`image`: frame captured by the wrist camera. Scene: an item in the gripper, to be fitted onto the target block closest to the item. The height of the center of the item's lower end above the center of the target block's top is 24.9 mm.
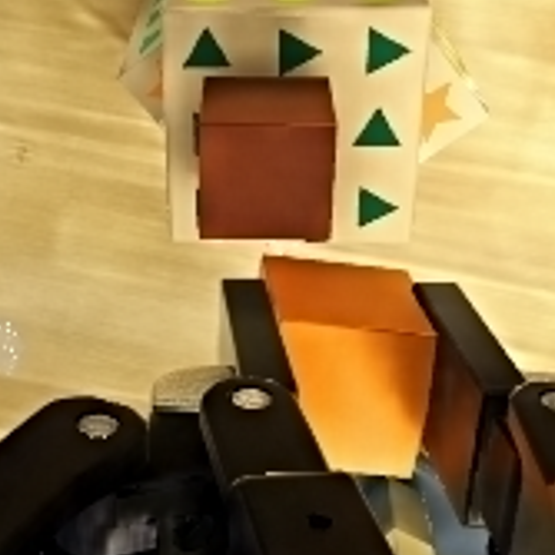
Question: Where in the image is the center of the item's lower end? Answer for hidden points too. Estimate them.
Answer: (321, 327)
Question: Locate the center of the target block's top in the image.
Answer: (265, 184)
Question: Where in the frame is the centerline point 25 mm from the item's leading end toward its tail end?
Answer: (347, 400)
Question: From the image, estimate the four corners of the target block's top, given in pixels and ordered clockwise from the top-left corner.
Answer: (197, 122), (338, 123), (331, 243), (198, 240)
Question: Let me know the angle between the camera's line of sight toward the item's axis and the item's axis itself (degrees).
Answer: 28°
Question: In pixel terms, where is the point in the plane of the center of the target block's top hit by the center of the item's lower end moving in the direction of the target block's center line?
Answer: (314, 256)
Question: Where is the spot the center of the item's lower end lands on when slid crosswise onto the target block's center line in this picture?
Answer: (266, 248)
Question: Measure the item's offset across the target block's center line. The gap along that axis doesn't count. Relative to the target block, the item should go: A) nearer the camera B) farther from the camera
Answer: A
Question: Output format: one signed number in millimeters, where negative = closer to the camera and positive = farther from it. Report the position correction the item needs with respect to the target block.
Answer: -16.3
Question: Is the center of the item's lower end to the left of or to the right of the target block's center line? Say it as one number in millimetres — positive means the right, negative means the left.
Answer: 8.4
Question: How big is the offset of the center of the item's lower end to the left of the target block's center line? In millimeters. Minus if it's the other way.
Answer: -8.4
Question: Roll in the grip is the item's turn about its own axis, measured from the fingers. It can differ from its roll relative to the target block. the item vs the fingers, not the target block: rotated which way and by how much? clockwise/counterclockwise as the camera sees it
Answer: clockwise, 6°
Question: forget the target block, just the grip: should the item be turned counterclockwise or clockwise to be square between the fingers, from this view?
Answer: counterclockwise
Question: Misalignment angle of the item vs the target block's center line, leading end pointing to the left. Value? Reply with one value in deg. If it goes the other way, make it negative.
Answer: 6
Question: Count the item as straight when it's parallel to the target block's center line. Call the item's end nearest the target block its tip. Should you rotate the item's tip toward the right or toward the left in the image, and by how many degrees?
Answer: Toward the right, 6°
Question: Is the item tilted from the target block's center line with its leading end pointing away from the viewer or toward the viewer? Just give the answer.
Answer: away
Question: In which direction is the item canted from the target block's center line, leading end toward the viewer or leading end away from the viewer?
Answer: away
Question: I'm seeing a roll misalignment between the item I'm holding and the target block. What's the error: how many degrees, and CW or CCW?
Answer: 9° CW
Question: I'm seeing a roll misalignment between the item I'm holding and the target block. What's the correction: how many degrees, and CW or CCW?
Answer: 9° CCW
